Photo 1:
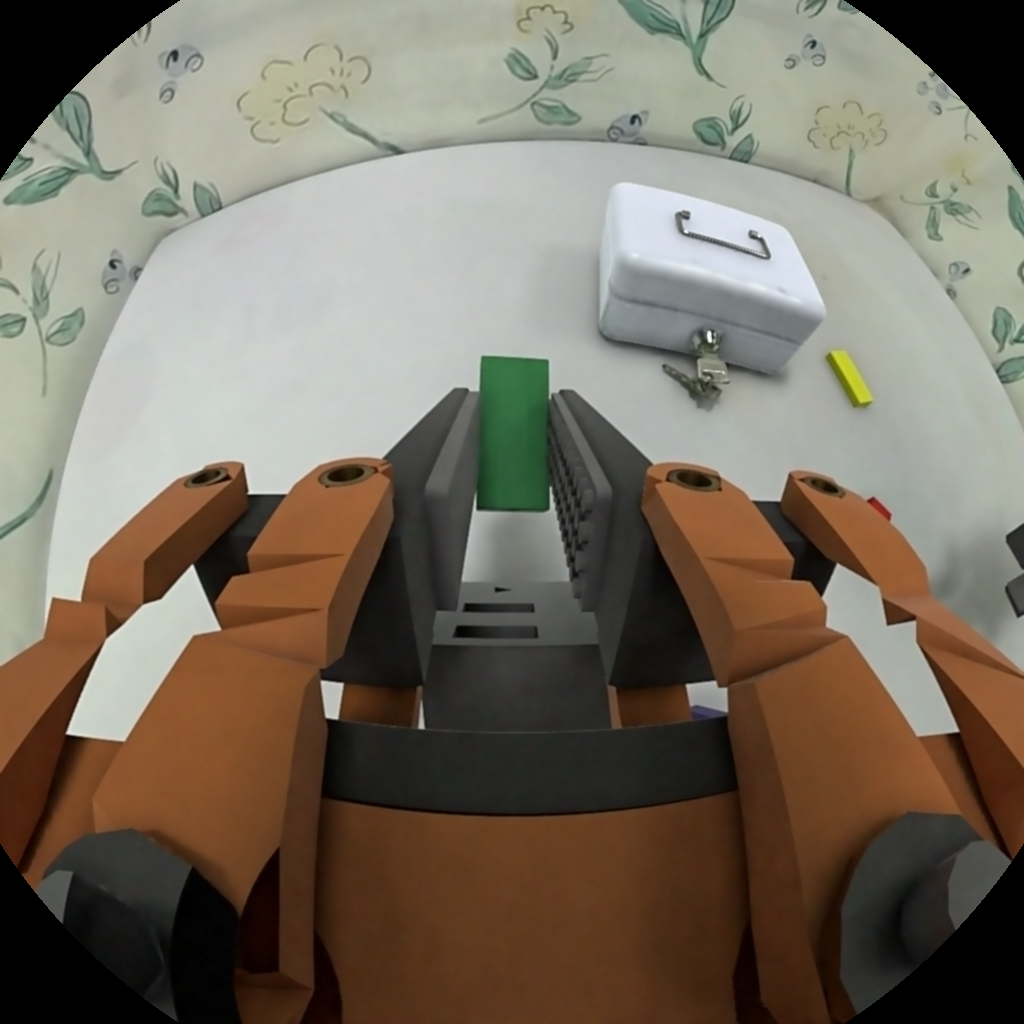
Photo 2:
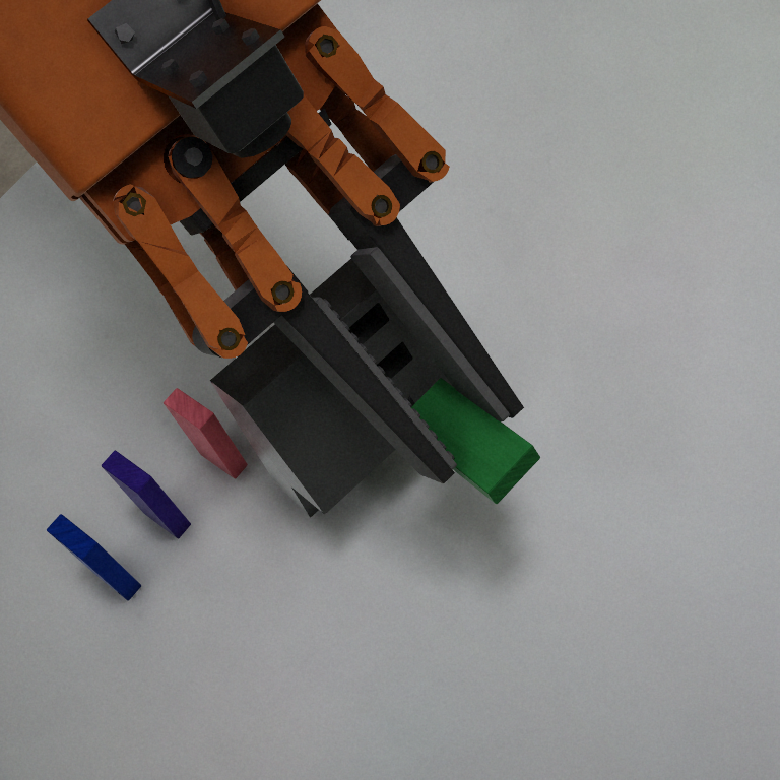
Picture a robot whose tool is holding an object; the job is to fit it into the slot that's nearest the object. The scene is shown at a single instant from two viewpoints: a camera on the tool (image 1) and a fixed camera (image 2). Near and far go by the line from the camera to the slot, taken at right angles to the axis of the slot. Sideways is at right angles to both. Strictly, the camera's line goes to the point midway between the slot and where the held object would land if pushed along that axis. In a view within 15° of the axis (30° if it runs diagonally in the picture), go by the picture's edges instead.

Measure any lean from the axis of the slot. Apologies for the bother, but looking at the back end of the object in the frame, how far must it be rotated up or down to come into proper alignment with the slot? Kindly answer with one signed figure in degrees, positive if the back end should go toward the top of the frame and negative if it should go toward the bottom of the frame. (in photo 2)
+4.7°
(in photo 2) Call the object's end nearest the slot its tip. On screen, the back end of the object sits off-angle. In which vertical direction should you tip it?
Up
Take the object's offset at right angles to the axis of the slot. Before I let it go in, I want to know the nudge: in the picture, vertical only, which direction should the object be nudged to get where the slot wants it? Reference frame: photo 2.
Up
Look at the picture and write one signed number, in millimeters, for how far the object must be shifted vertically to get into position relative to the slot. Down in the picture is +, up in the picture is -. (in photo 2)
-4 mm
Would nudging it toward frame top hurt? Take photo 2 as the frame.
No
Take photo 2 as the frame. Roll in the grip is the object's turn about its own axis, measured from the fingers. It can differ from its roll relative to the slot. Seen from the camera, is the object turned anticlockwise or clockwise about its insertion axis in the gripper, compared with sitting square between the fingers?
Anticlockwise
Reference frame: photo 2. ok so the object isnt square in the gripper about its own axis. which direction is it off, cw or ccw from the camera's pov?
ccw
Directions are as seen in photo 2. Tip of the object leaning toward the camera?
Yes
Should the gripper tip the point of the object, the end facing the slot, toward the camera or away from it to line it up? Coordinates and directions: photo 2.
Away from it
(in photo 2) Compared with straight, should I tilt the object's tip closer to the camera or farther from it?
Farther from the camera.
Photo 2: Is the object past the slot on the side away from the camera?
No
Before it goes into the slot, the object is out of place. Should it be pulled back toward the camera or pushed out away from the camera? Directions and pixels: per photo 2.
Pushed out
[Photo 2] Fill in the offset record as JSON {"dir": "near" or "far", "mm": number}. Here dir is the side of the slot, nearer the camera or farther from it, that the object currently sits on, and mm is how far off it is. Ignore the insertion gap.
{"dir": "near", "mm": 1}
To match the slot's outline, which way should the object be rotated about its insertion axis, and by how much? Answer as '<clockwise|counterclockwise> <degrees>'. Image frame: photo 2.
clockwise 6.2
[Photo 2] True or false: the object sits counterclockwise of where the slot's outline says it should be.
True.
